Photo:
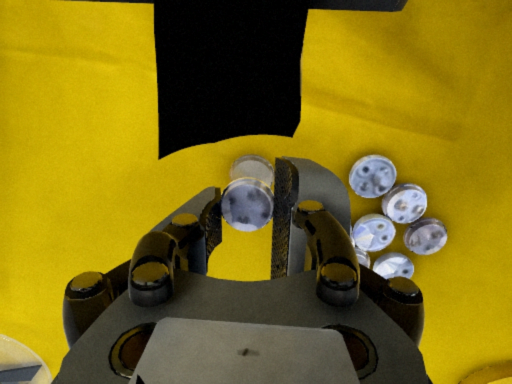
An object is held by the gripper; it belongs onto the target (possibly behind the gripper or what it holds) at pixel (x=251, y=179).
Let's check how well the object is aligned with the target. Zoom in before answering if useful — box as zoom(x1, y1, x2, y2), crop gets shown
zoom(150, 110, 310, 270)
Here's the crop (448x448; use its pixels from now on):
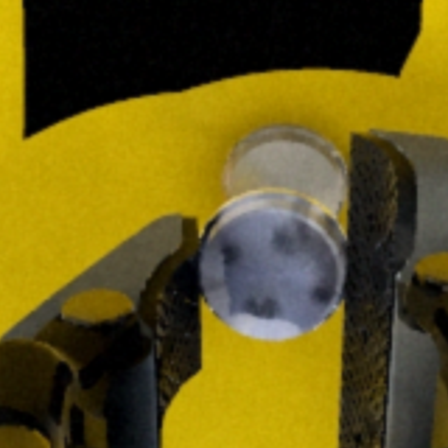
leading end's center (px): [273, 261]
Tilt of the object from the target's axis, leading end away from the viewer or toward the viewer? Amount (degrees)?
away, 8.8°
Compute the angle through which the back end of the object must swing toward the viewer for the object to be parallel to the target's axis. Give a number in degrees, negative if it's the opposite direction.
-8.8
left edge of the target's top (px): [226, 191]
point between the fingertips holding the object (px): [272, 246]
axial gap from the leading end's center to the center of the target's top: 36.1 mm
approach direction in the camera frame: [0.00, -0.47, 0.88]
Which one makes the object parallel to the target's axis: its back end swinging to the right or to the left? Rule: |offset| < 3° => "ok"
ok
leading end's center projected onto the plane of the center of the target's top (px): [277, 172]
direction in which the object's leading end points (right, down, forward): [0.01, -0.32, 0.95]
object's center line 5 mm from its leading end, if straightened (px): [272, 276]
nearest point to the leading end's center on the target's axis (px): [281, 285]
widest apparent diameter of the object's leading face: 155 px
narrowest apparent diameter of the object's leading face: 143 px
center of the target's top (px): [284, 193]
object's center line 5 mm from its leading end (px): [272, 272]
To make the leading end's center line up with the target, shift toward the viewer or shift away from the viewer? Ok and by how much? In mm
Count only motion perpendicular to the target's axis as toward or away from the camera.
away, 4.7 mm
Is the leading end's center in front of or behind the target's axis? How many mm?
in front, 4.7 mm
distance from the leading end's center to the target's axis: 4.9 mm
